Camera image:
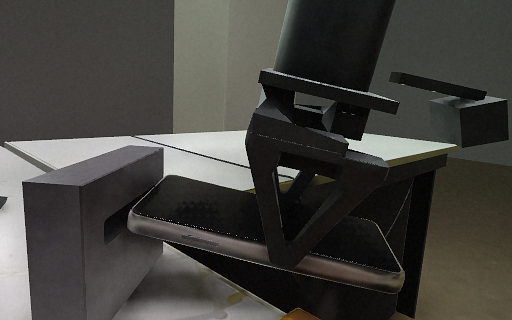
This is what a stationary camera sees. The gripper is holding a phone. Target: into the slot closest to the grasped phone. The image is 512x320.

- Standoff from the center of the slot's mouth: 1 mm
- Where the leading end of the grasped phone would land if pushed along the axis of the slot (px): [146, 197]
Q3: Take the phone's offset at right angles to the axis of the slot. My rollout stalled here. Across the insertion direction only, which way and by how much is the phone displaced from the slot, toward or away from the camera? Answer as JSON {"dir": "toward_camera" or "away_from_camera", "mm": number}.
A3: {"dir": "away_from_camera", "mm": 18}
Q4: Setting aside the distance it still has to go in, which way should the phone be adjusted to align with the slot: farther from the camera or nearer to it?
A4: Nearer
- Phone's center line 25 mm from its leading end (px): [184, 206]
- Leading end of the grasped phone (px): [147, 197]
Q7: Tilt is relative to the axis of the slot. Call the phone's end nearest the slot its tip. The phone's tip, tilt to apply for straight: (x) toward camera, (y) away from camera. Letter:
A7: y
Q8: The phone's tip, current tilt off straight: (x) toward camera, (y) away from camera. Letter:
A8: x
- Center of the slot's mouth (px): [134, 210]
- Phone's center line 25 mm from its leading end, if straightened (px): [184, 200]
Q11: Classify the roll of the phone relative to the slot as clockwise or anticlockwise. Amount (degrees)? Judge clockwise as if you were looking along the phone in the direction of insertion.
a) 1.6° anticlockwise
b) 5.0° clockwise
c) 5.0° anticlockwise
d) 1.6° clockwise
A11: c
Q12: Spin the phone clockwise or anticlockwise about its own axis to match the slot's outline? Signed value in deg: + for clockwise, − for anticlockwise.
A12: 5.0
